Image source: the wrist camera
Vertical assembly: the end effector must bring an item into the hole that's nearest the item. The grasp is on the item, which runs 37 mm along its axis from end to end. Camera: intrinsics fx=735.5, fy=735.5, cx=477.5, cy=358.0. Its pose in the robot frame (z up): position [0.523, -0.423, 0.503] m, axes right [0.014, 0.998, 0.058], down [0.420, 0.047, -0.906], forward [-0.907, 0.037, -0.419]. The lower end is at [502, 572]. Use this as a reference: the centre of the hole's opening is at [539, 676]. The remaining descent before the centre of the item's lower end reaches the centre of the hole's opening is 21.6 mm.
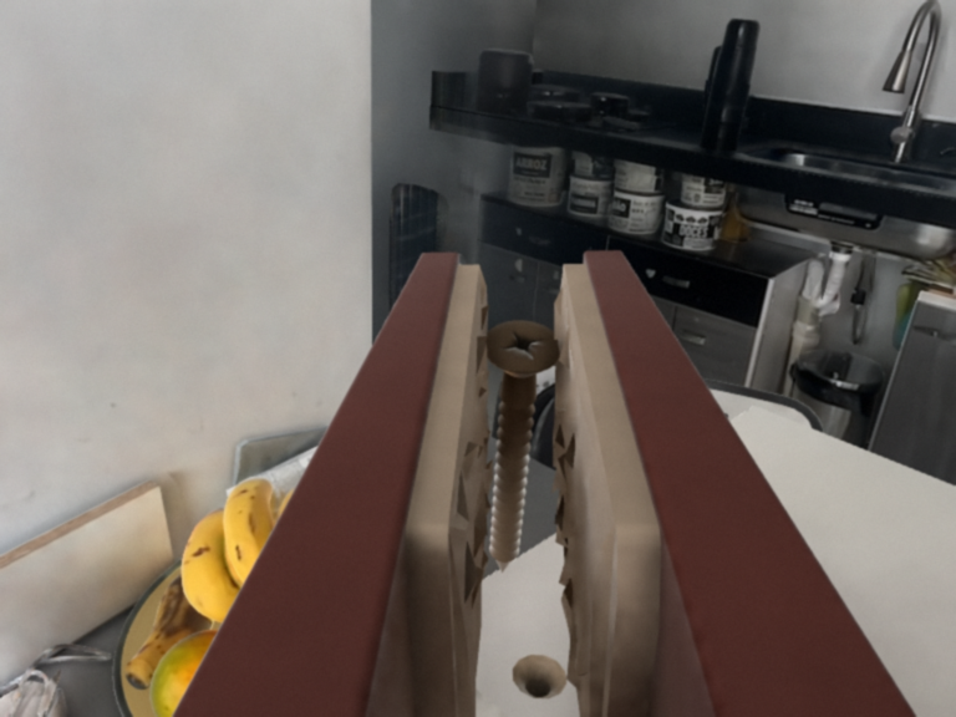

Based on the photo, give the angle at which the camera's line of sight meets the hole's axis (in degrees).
43°
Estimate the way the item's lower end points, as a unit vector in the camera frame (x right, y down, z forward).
[-0.03, 0.76, 0.65]
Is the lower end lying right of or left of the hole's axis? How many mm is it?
Left, 6.3 mm
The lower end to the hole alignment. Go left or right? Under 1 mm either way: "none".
Right
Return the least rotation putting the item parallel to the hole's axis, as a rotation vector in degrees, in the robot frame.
[-2, -15, 0]
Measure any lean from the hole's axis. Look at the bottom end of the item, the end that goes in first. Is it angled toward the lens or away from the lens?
away
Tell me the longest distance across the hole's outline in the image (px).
47 px
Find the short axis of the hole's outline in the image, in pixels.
36 px
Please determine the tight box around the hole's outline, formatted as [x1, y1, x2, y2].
[516, 658, 562, 695]
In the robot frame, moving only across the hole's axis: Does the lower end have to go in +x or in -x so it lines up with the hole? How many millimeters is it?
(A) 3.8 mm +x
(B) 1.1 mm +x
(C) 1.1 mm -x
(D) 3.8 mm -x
D
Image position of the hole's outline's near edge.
[538, 695]
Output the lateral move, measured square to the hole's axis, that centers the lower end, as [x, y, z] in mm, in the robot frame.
[-3.8, 7.0, 0.0]
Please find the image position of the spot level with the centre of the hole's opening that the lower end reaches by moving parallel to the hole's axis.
[490, 697]
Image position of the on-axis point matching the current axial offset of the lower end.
[555, 554]
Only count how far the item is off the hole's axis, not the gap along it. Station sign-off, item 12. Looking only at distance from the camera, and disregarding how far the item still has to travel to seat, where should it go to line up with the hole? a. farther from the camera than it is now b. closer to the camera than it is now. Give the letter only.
a
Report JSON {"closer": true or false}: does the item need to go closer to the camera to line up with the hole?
{"closer": false}
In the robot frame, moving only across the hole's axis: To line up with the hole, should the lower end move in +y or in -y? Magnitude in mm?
+y, 7.0 mm
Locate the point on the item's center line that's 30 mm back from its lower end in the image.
[517, 395]
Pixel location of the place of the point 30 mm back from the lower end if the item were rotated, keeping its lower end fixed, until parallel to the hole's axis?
[522, 352]
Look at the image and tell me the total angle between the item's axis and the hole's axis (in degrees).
16°
